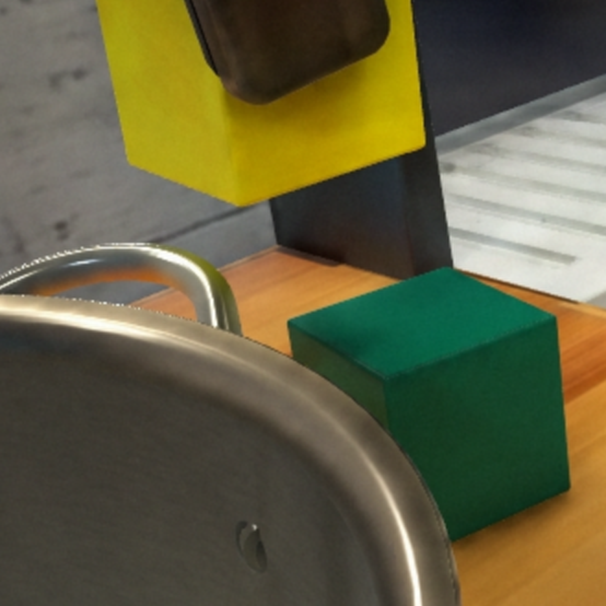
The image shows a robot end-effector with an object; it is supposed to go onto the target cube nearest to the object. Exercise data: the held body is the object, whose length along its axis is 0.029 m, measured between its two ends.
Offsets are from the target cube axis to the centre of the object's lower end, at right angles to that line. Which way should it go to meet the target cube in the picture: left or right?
Right

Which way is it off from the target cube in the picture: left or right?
Left

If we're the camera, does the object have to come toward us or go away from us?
away from us

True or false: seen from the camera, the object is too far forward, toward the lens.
True
